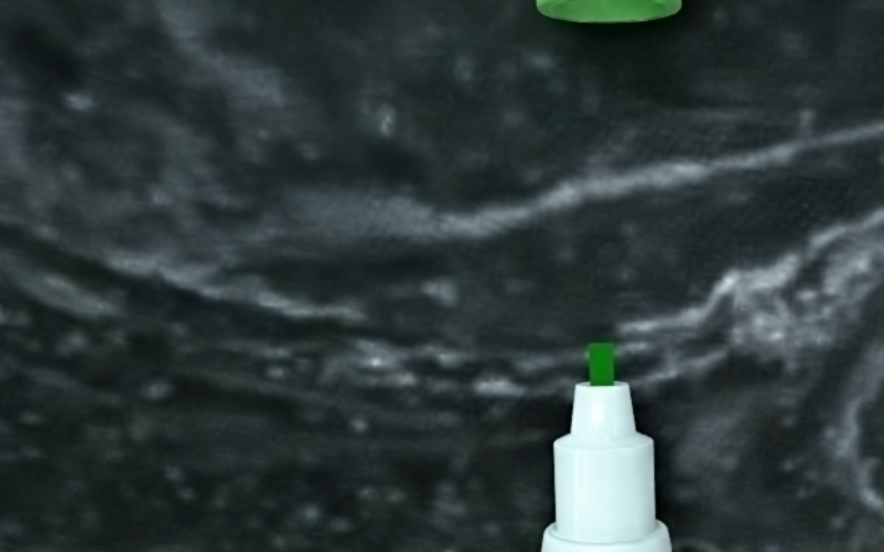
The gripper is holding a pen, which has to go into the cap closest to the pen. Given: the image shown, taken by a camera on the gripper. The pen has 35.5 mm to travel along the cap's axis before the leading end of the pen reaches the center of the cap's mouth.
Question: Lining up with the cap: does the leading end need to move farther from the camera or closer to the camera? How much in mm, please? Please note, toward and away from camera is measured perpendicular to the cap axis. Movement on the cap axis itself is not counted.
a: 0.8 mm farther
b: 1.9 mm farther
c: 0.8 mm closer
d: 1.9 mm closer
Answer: b
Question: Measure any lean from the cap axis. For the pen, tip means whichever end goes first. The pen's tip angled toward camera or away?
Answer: away
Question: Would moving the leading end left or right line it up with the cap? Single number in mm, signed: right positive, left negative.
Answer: 2.5
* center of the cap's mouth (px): (609, 10)
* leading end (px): (601, 342)
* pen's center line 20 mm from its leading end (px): (605, 506)
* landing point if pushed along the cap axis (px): (586, 7)
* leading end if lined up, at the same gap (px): (621, 339)
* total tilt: 5°
